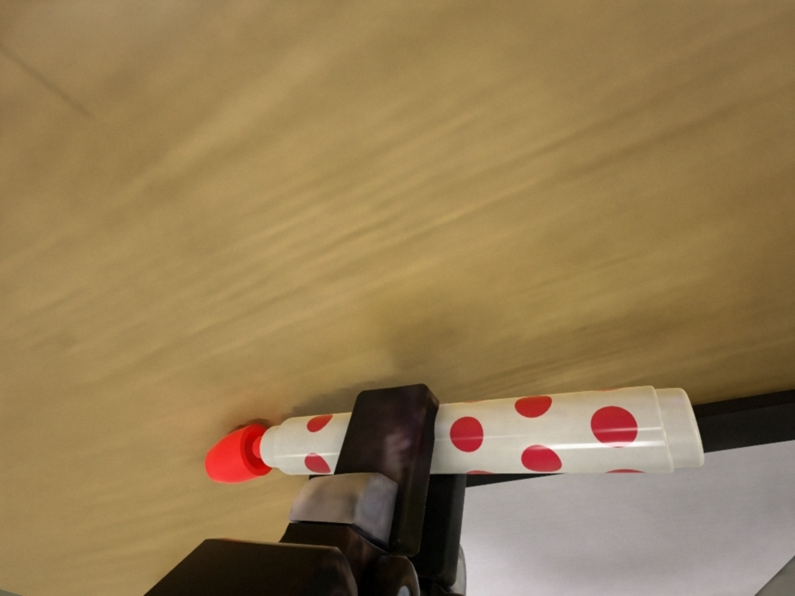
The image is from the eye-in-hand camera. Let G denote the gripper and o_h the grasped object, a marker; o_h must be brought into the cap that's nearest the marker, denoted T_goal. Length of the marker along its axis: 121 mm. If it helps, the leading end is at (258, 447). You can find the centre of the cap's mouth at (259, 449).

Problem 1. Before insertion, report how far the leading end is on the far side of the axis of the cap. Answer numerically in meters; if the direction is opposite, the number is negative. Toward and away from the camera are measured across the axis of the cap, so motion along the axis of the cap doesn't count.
-0.0046

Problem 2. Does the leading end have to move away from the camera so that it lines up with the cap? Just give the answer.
yes

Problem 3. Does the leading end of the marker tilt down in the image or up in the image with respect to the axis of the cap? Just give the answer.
up

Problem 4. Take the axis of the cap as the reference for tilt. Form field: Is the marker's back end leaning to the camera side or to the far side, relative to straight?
The back end leans 8° to the camera side.

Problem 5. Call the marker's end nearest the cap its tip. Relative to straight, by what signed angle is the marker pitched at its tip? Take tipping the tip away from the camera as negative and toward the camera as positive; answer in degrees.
-8°
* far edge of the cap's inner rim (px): (271, 444)
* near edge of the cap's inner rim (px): (245, 454)
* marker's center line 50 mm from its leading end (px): (387, 440)
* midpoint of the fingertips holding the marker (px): (416, 413)
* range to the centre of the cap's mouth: 15.8 cm
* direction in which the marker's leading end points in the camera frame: [-0.87, 0.20, 0.46]
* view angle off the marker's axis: 43°
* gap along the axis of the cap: 0.0039 m
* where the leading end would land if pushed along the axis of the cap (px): (249, 450)
